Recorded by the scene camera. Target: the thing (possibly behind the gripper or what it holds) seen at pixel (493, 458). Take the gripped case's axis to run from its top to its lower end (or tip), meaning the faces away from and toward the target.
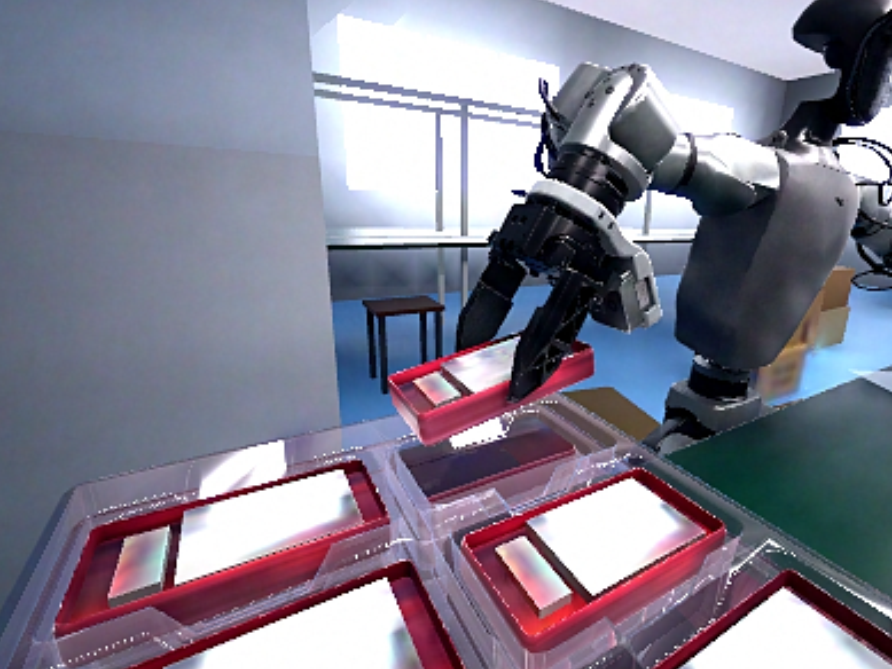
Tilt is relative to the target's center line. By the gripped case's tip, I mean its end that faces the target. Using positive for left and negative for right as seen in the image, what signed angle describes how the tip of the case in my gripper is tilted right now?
-9°
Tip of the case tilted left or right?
Right
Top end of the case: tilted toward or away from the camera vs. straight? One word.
toward
